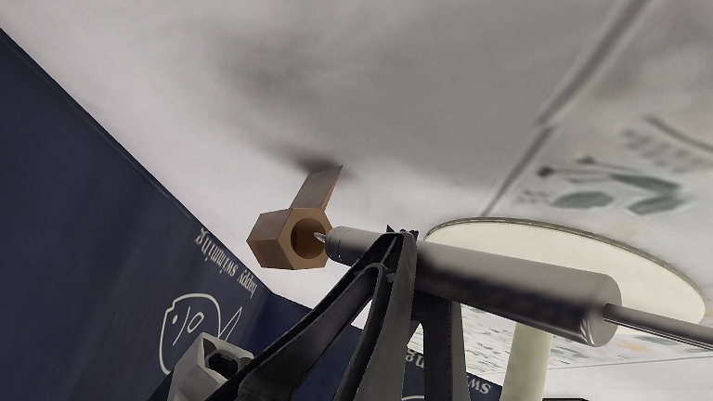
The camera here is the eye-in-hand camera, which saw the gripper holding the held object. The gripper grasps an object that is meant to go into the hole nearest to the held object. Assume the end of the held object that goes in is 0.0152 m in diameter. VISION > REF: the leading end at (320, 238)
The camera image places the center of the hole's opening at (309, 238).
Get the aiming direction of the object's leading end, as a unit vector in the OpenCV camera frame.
[-0.55, -0.04, 0.83]
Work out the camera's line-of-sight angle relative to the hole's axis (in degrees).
30 degrees
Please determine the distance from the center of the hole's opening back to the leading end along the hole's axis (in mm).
10 mm
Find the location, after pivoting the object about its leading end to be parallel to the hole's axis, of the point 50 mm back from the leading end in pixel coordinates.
(393, 235)
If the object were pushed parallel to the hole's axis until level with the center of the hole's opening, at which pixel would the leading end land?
(309, 239)
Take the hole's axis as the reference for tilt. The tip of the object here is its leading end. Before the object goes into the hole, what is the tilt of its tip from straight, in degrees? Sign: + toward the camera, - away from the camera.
-3°
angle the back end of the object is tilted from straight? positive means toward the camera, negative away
+3°
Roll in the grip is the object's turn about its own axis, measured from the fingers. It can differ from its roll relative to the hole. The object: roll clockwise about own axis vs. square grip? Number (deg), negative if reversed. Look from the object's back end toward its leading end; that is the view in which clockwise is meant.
-2
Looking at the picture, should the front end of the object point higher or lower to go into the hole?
lower
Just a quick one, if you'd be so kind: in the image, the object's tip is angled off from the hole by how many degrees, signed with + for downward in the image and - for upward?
-8°
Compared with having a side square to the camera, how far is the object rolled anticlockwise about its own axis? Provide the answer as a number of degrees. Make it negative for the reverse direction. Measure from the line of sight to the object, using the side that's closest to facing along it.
-15
